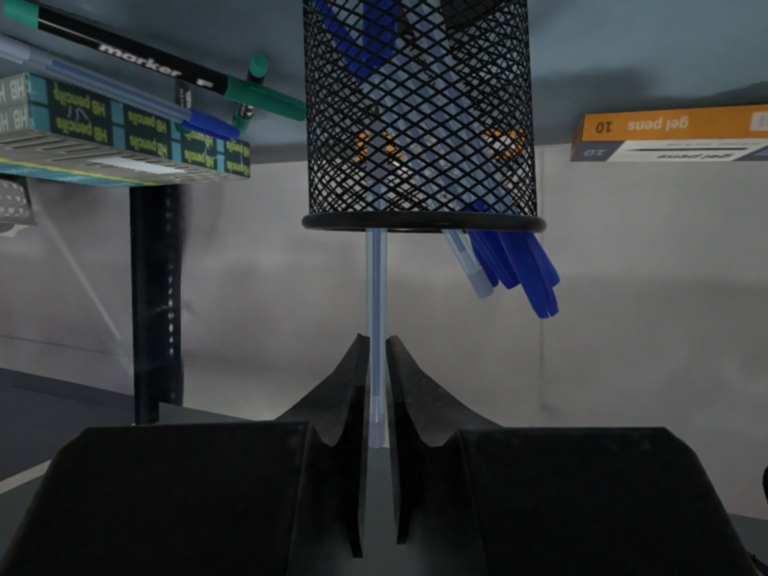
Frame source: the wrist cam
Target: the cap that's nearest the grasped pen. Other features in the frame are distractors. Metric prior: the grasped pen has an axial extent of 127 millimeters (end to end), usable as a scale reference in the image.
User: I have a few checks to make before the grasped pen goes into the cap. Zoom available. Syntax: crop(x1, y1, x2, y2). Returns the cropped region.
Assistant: crop(250, 30, 460, 240)
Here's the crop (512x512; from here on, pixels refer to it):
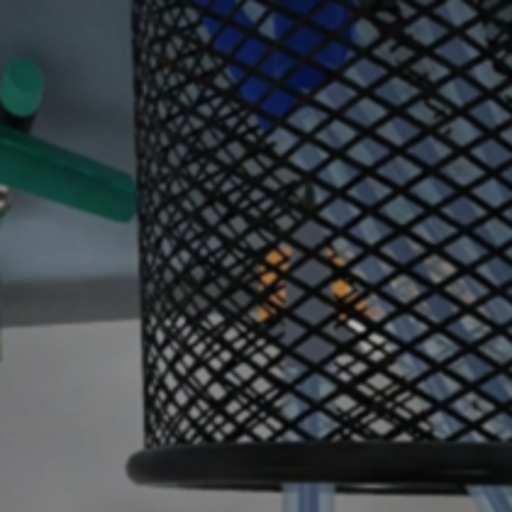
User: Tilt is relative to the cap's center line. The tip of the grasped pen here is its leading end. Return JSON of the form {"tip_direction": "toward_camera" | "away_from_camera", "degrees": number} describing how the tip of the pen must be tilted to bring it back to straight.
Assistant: {"tip_direction": "away_from_camera", "degrees": 7}
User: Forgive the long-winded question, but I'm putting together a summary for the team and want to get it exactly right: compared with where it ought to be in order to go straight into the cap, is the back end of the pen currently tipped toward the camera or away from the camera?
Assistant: Away
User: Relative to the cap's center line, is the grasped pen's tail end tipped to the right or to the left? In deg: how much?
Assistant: 1° right
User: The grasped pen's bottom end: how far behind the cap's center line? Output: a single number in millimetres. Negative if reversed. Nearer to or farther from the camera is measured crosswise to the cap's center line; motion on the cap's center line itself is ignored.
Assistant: -3.8
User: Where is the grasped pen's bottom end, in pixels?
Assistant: (309, 173)
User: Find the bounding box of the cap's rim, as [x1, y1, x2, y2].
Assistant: [280, 64, 335, 88]
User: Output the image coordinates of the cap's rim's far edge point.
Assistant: (308, 89)
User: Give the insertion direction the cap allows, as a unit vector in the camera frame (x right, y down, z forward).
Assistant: [0.02, -0.99, -0.12]
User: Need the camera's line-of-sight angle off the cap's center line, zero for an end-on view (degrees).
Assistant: 68
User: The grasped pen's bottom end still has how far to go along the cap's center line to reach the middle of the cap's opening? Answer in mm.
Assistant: 13.6 mm
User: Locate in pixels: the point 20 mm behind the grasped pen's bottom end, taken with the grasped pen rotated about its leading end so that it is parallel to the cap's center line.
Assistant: (307, 329)
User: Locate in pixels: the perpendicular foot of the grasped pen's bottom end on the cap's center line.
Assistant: (306, 183)
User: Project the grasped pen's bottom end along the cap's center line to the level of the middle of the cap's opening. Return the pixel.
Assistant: (311, 64)
